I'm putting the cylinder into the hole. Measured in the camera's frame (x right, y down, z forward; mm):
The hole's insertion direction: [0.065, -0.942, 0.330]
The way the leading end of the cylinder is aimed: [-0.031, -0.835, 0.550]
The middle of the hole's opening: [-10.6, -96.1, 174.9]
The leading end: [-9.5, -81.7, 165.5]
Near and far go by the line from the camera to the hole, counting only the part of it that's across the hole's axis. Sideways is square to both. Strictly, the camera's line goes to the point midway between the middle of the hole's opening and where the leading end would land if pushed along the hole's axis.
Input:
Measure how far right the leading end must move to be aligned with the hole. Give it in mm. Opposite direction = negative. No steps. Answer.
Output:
-1.5

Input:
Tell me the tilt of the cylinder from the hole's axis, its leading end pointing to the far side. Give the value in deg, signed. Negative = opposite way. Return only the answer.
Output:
+14.7

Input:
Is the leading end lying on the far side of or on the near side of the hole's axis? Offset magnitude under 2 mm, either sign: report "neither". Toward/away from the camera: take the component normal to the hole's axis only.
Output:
near side

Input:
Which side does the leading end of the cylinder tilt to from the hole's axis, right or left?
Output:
left
